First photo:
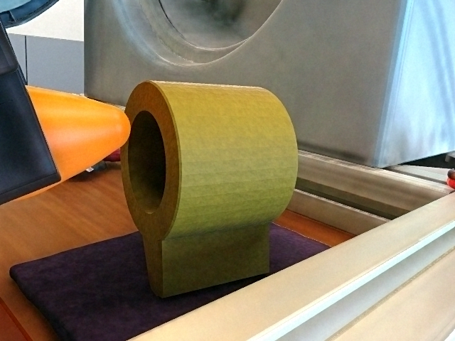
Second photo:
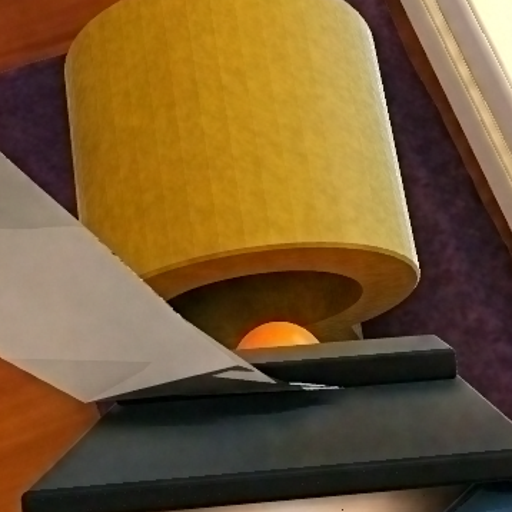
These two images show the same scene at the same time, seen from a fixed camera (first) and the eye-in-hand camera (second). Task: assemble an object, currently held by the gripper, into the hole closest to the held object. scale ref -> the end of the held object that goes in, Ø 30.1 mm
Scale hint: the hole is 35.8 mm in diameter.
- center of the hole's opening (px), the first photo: x=145, y=162
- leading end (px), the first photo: x=129, y=124
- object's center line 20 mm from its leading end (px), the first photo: x=65, y=134
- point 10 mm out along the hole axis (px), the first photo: x=116, y=163
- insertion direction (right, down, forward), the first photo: [0.85, -0.06, 0.53]
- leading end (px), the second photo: x=273, y=322
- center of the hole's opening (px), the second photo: x=259, y=307
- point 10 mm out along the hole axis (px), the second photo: x=268, y=364
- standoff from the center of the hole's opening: 6.8 mm
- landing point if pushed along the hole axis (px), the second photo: x=267, y=280
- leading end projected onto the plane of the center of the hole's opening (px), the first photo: x=149, y=124
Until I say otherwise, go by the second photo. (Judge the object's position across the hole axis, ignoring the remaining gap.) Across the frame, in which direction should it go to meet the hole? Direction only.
left
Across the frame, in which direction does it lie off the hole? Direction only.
right
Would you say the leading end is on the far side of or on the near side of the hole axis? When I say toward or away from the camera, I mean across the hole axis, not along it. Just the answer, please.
near side
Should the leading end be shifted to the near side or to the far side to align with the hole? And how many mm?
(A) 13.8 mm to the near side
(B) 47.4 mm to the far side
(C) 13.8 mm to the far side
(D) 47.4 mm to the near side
C
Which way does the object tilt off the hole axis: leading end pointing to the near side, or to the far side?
near side
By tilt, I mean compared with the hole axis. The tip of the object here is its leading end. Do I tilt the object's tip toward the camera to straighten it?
No.
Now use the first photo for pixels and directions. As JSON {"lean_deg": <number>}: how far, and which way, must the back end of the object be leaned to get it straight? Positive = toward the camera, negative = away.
{"lean_deg": 3.6}
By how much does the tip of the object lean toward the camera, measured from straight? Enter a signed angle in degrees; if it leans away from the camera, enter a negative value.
3.6°
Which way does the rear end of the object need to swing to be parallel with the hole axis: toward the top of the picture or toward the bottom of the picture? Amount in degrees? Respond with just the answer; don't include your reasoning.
up, 8.6°
